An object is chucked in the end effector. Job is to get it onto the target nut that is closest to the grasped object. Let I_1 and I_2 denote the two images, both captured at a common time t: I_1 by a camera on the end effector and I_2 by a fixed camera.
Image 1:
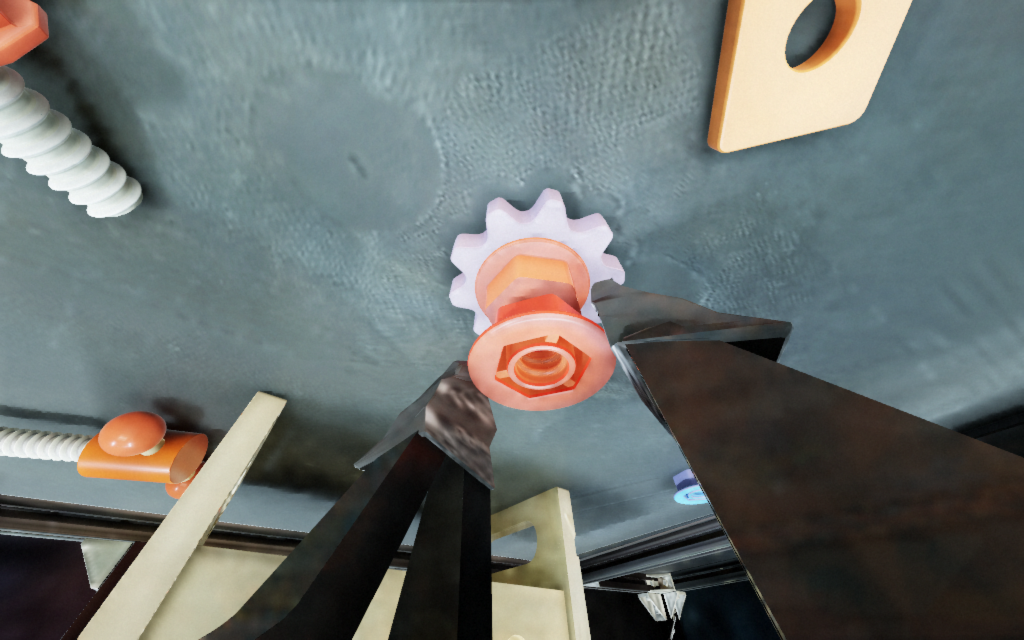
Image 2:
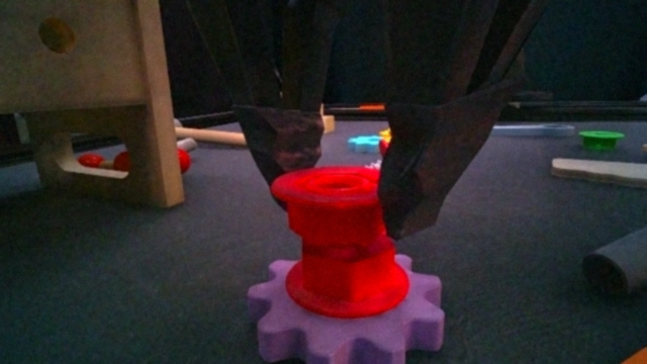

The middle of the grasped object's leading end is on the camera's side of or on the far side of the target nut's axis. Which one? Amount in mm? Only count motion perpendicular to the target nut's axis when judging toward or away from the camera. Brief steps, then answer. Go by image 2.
Image 2: leading end at (338, 225), target nut at (346, 239)
Image 1: leading end at (537, 333), target nut at (534, 316)
Let g be the gap along the axis, d the offset away from image 2's camera, and s the offset to the right in image 2
s ≈ -2.1 mm
In image 2 it looks 3.5 mm out along the axis: 0.91 g + 0.41 d = 3.5
In image 1 it looks 0.3 mm across the axis (right is positive): -0.93 d + 0.38 s = 0.3
Solving: g = 4.4 mm, d = -1.2 mm
Final answer: 1.2 mm to the camera's side
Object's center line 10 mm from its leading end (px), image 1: (540, 362)
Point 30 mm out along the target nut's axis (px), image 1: (545, 414)
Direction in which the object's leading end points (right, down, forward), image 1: [-0.01, -0.66, 0.75]
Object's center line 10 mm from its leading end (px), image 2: (338, 190)
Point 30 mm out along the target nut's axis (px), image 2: (345, 129)
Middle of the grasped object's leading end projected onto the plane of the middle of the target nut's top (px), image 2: (339, 241)
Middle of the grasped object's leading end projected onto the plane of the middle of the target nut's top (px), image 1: (536, 322)
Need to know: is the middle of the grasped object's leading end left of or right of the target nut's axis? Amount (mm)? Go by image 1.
0.3 mm right
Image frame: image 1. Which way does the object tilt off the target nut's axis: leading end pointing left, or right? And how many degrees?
0°
